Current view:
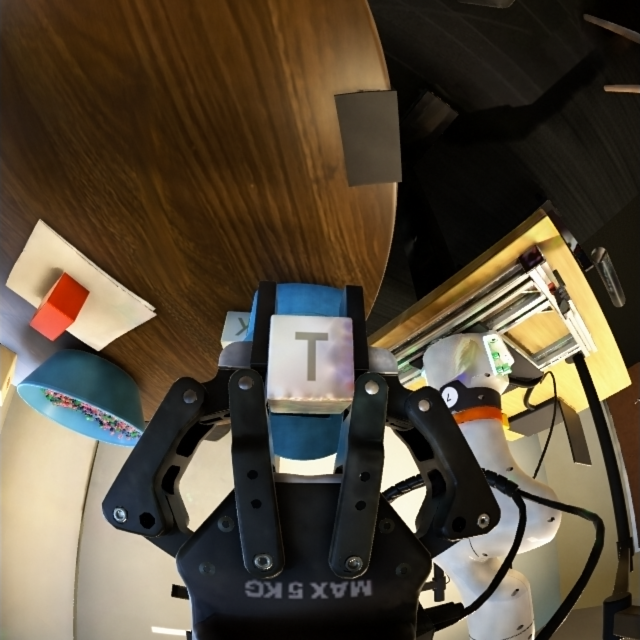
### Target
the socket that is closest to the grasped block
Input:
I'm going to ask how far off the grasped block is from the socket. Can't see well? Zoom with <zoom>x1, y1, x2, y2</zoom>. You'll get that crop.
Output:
<zoom>230, 310, 360, 440</zoom>
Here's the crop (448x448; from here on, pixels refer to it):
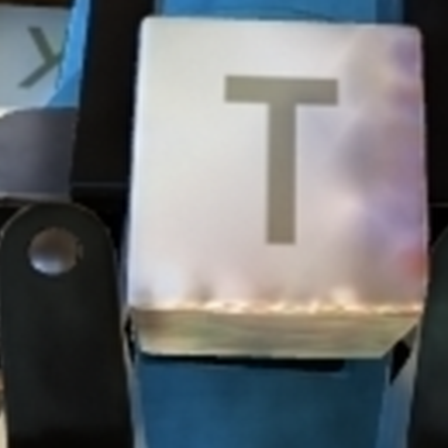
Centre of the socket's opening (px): (253, 259)
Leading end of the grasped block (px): (263, 234)
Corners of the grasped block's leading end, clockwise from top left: (149, 112), (380, 120), (385, 359), (138, 354)
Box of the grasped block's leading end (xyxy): [138, 112, 385, 359]
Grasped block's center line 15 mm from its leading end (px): (270, 201)
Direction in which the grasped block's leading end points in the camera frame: [-0.08, 0.41, 0.91]
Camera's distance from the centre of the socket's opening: 16.2 cm
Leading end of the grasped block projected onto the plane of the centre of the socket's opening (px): (257, 244)
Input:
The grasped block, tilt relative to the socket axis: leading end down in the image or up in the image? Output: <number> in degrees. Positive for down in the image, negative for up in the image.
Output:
10
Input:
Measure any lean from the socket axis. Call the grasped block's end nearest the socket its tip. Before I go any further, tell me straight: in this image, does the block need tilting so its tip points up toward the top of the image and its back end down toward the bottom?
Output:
Yes
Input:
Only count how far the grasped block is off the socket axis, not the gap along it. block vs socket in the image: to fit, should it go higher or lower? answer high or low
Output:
low
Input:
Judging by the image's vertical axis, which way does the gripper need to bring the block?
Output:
Down
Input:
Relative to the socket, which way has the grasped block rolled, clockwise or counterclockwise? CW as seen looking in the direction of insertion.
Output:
Counterclockwise
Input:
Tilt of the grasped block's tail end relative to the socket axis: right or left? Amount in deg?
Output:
0 deg
